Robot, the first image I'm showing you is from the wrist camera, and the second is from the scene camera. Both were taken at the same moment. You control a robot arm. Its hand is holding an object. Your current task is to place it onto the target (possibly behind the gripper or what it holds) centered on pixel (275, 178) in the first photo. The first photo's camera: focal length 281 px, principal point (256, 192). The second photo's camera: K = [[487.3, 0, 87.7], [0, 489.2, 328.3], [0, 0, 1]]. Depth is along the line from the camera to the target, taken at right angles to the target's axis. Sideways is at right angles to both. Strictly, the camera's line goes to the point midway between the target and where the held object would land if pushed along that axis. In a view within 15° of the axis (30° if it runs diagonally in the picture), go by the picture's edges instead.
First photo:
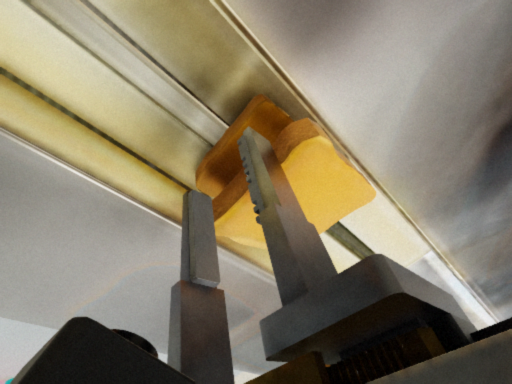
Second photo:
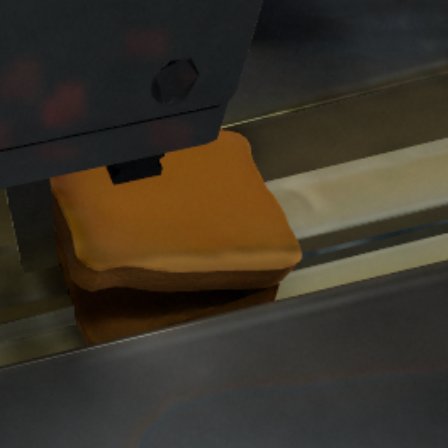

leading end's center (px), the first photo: (289, 193)
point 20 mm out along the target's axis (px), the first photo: (284, 196)
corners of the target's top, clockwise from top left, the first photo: (263, 95), (352, 171), (283, 236), (189, 186)
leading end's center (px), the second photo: (157, 215)
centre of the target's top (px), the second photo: (158, 256)
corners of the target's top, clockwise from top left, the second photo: (47, 230), (215, 179), (290, 286), (88, 351)
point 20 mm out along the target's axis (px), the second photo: (158, 221)
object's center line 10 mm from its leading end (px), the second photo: (166, 196)
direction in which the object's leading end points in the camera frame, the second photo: [-0.20, 0.52, 0.83]
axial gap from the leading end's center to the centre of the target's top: 20 mm
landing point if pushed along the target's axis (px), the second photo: (158, 250)
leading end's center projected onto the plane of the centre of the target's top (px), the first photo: (280, 175)
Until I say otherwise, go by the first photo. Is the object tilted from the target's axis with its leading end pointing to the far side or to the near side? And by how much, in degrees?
near side, 19°
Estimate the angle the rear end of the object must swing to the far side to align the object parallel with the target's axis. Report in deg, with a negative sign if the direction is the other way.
-19
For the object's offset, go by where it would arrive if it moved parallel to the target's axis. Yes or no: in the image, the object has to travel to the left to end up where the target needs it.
Yes
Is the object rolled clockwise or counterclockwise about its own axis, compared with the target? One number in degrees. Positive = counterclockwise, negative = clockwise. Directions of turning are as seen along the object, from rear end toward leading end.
-5
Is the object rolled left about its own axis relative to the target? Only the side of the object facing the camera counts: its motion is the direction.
no
